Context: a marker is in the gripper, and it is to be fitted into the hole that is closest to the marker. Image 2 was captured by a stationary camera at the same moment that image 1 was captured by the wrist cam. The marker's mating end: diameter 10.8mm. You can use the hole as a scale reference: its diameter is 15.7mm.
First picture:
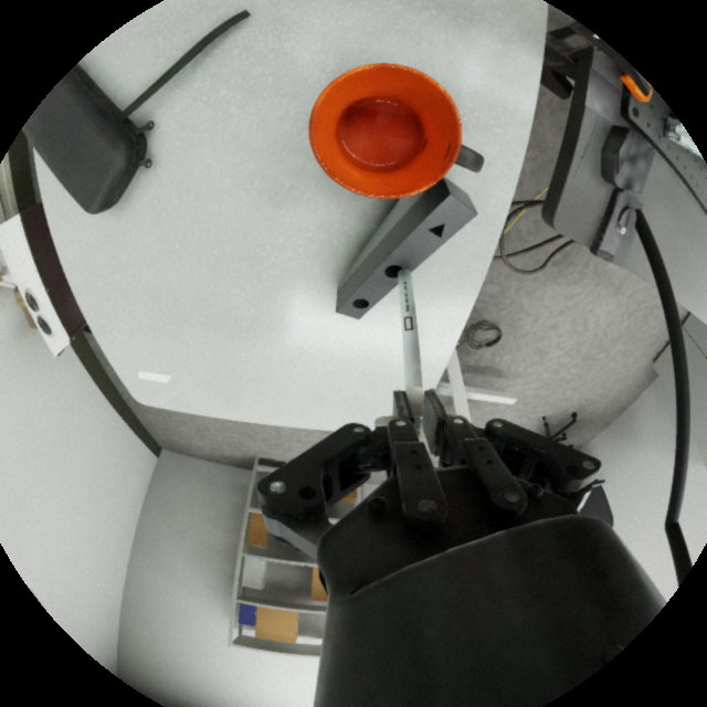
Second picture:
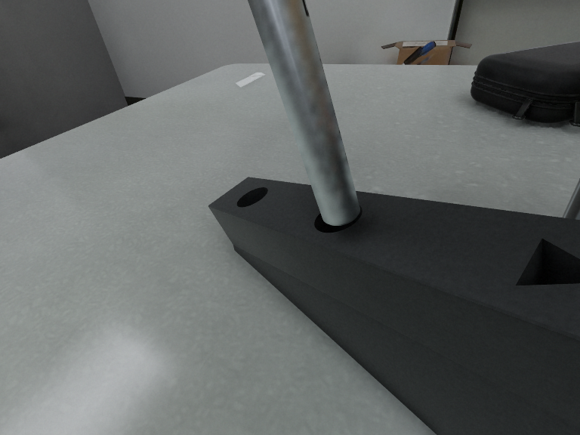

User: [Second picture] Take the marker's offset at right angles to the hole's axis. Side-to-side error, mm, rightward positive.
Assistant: 1.2 mm

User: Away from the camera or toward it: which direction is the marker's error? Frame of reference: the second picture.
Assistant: Toward the camera.

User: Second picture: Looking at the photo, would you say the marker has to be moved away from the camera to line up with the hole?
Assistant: Yes

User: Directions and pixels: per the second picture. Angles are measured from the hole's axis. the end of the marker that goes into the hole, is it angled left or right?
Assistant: left

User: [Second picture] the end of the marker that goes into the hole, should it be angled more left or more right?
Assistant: right
